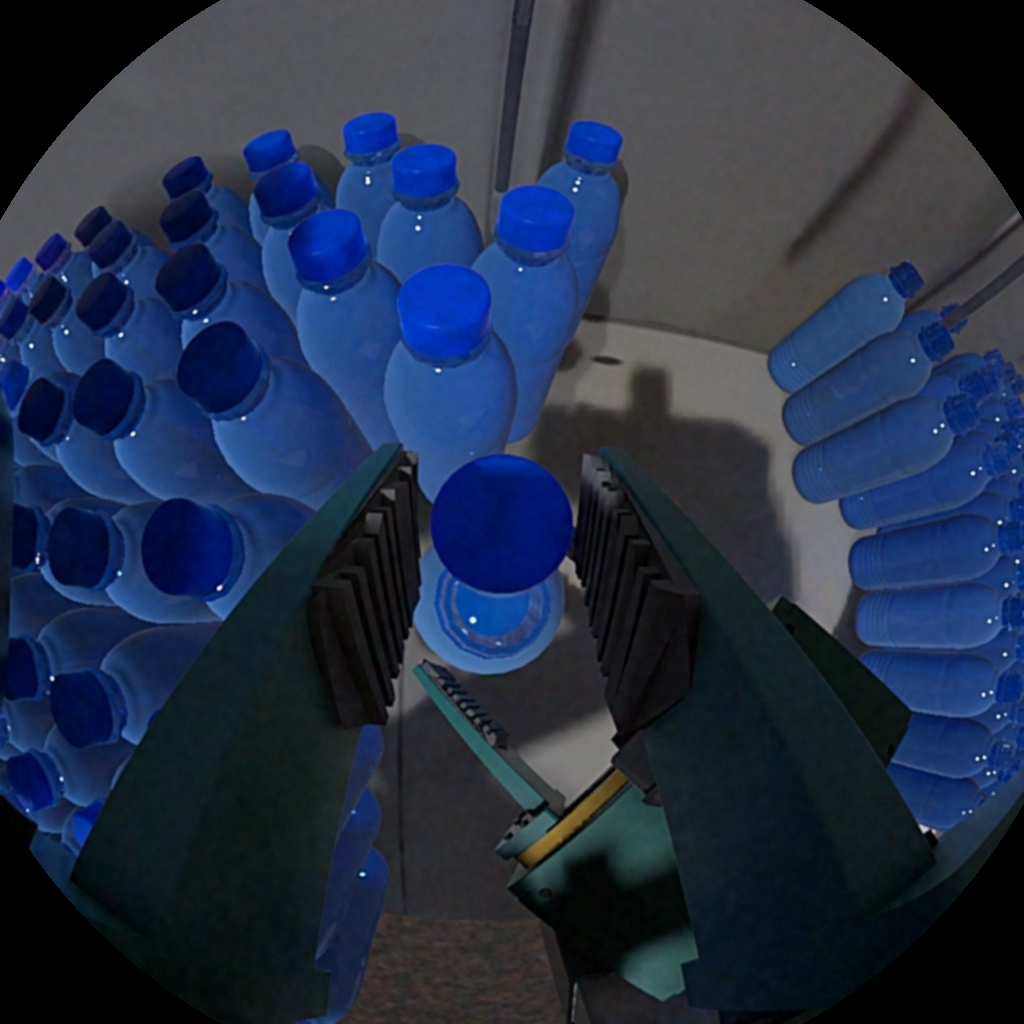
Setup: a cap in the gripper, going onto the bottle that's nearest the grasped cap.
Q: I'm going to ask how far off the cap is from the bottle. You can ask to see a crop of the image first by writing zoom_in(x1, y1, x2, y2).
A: zoom_in(340, 380, 690, 730)
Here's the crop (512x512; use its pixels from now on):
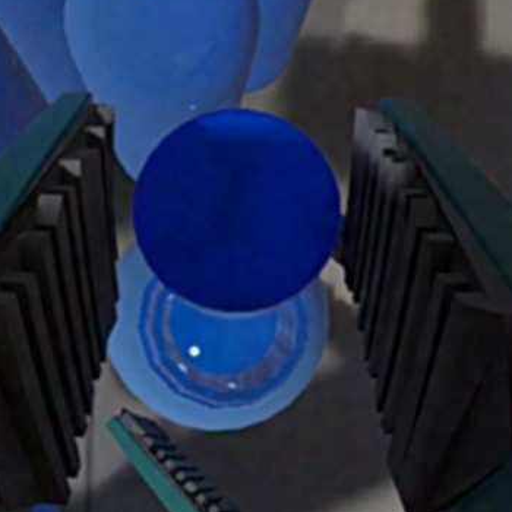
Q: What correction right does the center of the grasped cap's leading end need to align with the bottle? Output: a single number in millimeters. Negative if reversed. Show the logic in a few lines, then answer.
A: Leading end at [236, 223], bottle at [230, 324]
Gap along the axis ≈ 2.2 mm
Pushed straight on, it lands at [235, 225]
Its miss has a component of 4.3 px right
Scale that way ≈ 6.46 px/mm
Offset = 4.3 / 6.46 = 0.7 mm
Answer: -0.7
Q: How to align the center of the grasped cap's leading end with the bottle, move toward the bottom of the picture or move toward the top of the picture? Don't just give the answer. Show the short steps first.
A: Leading end at [236, 223], bottle at [230, 324]
Gap along the axis ≈ 2.2 mm
Pushed straight on, it lands at [235, 225]
Its miss has a component of 99.6 px toward the top of the picture
Scale that way ≈ 6.44 px/mm
Offset = 99.6 / 6.44 = 15.5 mm
Answer: Down
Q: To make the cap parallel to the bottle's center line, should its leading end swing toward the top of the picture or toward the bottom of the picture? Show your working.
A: Leading end at [236, 223]
10 mm back along its center line: [236, 210]
If it were straight, that would be at [241, 213]
The difference has a component of 3.2 px toward the top of the picture
At about 7.25 px/mm, that's 3.2 / 7.25 = 0.4 mm
Its tail end leans asin(0.4 / 10) = 2° that way, so its leading end points toward the bottom of the picture
Answer: Up
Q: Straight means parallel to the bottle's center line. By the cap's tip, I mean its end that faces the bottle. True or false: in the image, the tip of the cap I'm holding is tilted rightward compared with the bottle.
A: True
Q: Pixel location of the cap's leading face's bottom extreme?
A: [236, 319]
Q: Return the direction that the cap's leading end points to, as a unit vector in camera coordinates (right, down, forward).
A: [-0.03, 0.23, 0.97]
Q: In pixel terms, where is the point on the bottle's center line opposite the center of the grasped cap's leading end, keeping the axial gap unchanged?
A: [231, 325]
